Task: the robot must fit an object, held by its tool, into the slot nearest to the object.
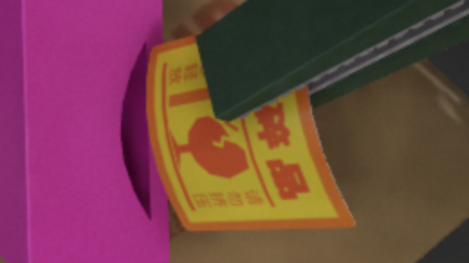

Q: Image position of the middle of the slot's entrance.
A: [134, 131]

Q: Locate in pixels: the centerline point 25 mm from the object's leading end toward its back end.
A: [229, 127]

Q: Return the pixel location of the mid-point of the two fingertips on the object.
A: [237, 78]

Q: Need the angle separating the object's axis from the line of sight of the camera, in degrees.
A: 45.2

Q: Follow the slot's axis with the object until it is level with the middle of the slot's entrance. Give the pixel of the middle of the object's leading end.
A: [133, 131]

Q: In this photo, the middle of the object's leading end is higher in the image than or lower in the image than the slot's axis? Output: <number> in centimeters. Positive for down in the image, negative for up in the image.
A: -0.01

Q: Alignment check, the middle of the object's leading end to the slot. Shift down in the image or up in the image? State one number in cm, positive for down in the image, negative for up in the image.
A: 0.01

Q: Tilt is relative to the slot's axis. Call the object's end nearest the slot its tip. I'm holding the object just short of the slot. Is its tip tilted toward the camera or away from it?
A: Toward the camera.

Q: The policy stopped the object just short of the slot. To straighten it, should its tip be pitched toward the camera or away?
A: Its tip should be pitched away from the camera.

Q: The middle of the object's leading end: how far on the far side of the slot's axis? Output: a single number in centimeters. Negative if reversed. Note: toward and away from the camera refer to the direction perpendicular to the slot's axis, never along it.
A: -0.05

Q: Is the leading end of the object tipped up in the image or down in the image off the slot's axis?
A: down

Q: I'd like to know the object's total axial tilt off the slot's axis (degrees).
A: 20.7
